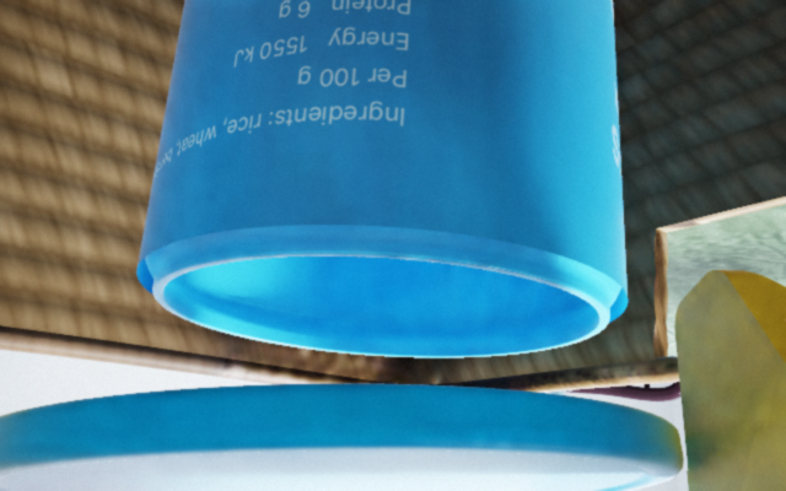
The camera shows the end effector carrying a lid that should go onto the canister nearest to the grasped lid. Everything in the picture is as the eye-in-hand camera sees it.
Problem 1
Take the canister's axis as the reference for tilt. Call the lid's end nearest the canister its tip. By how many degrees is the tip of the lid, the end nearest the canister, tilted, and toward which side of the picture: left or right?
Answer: 4° to the left
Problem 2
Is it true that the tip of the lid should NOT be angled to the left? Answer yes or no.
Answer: yes
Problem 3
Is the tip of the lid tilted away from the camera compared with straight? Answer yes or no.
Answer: yes
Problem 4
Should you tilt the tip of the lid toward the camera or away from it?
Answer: toward
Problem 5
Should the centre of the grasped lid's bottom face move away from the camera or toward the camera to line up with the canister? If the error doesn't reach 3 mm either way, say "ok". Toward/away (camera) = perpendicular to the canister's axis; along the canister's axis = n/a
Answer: away
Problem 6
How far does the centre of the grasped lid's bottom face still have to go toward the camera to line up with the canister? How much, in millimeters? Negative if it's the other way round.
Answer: -27.0
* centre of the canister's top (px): [381, 320]
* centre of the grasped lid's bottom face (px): [333, 456]
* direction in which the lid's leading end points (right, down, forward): [-0.02, -0.91, 0.41]
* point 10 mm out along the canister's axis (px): [377, 369]
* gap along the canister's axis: 27.7 mm
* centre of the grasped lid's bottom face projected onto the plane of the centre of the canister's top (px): [347, 284]
